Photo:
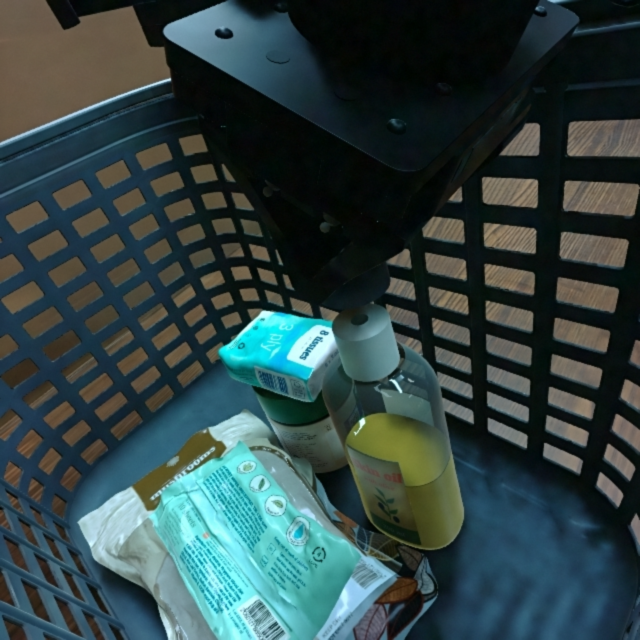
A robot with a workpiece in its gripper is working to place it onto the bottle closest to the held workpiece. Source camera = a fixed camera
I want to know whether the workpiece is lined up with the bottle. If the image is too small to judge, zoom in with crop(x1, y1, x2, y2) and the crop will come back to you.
crop(290, 260, 400, 370)
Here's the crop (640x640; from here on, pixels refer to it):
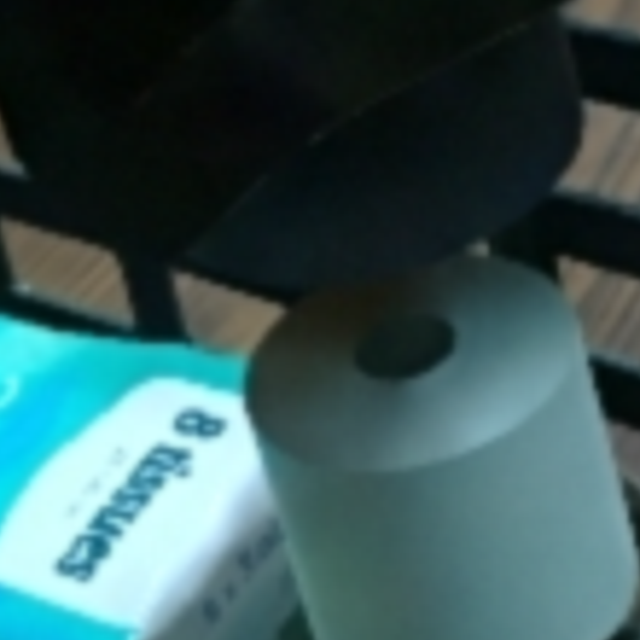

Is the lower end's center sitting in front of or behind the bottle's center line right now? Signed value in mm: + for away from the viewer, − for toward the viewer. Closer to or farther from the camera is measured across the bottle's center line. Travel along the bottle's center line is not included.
5

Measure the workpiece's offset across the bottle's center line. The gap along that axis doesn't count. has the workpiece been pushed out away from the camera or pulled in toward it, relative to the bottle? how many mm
pushed out away from the camera, 5 mm

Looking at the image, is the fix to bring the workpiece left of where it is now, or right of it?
The fix is to bring it left.

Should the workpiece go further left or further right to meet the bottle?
left
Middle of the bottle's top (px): (404, 347)
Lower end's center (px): (370, 154)
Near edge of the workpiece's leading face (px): (404, 273)
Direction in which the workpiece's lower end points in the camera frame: [0.27, 0.77, 0.57]
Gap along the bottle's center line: 14 mm
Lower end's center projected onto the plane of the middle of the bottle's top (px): (412, 306)
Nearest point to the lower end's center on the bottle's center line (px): (361, 194)
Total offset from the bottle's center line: 5 mm
